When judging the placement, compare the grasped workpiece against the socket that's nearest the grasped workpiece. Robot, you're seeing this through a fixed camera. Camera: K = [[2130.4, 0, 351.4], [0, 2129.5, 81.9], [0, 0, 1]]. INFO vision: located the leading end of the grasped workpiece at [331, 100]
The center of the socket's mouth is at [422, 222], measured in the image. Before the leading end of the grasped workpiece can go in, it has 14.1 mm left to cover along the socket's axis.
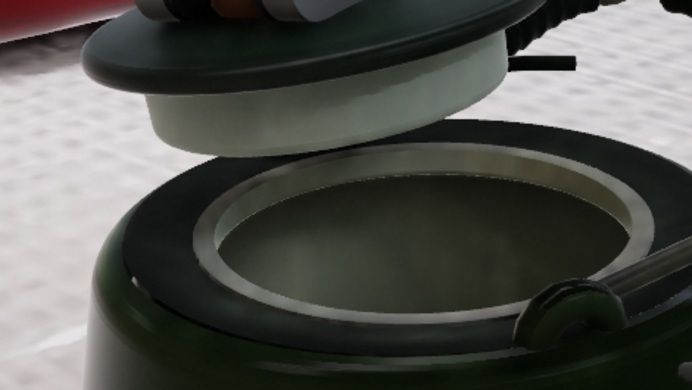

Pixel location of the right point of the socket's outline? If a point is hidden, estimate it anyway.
[632, 213]
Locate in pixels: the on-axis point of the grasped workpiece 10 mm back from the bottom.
[318, 27]
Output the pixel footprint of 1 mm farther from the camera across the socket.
3.0
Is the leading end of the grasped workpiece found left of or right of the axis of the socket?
left
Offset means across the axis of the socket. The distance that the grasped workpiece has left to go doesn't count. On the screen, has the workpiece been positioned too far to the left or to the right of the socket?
It has been positioned too far to the left.
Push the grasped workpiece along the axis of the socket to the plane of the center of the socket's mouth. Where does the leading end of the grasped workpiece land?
[336, 200]
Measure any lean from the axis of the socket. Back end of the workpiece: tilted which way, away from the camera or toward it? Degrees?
Away from the camera, 4°
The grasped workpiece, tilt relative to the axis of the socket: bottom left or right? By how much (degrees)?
7° right
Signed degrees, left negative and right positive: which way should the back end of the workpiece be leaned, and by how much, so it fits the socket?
+7°
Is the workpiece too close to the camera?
No.
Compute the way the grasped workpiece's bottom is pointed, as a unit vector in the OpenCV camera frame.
[0.17, 0.95, 0.25]
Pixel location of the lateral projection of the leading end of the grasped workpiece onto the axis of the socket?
[419, 119]
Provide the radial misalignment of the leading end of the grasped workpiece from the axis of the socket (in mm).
14.1
